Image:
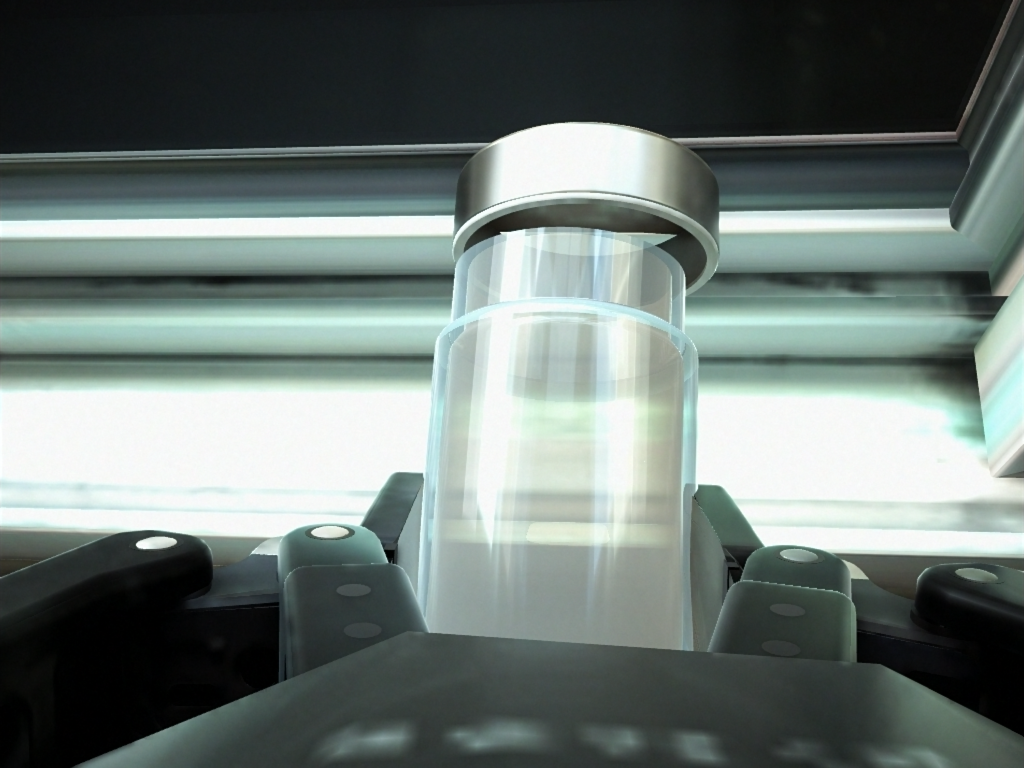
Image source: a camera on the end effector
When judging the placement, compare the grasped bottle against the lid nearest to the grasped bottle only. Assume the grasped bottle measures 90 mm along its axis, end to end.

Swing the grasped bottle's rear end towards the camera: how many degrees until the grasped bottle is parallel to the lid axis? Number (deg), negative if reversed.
0
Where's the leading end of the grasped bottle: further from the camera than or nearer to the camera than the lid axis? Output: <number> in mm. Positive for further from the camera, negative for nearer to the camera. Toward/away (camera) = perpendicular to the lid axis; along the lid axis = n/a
2
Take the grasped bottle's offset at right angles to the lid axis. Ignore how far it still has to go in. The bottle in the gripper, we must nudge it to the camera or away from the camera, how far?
To the camera, 2 mm.
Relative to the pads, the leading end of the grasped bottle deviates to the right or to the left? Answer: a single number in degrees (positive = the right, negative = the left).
1
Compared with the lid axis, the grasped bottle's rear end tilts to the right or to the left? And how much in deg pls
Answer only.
0°
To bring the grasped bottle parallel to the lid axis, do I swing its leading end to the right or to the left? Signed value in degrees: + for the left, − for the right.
0
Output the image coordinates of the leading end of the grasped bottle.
[569, 279]
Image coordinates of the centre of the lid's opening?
[584, 262]
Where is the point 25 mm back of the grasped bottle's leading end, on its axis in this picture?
[563, 421]
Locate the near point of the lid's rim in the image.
[587, 201]
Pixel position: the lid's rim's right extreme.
[706, 266]
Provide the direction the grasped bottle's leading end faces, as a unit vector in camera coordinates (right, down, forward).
[0.06, -0.94, 0.33]
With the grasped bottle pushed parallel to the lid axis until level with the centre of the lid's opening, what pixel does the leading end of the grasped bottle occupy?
[569, 267]
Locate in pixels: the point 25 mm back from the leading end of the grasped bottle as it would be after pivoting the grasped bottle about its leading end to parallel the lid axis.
[563, 421]
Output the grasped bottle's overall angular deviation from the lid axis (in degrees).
0
